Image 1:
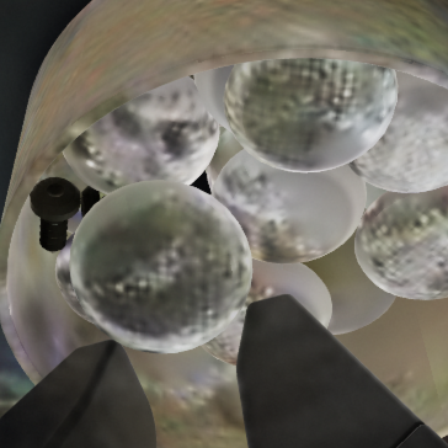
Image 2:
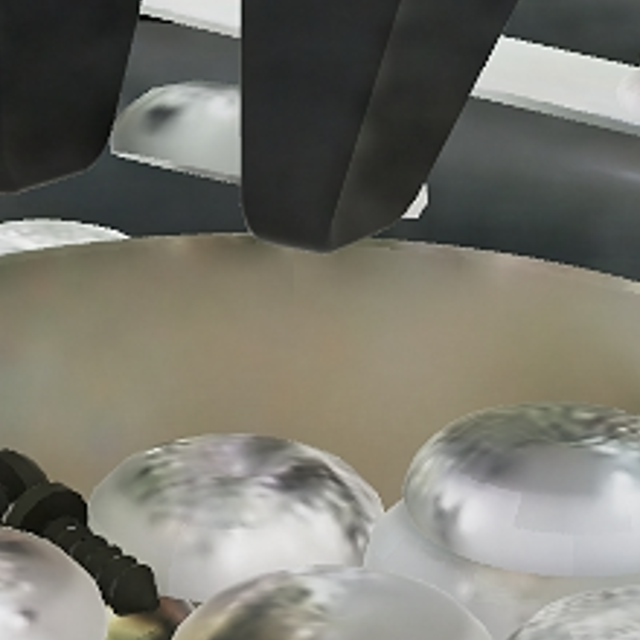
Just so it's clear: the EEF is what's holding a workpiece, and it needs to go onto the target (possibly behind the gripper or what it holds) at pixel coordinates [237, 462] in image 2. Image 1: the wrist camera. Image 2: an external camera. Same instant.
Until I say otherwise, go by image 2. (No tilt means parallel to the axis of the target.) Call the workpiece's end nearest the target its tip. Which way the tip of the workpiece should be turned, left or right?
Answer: It should be turned to the right.
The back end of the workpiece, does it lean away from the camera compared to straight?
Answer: Yes
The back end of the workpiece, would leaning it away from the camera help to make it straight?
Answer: No
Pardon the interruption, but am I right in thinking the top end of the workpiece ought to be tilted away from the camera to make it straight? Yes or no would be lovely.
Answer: No
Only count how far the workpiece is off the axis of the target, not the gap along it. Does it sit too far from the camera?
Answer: No.
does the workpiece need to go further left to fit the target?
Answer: yes
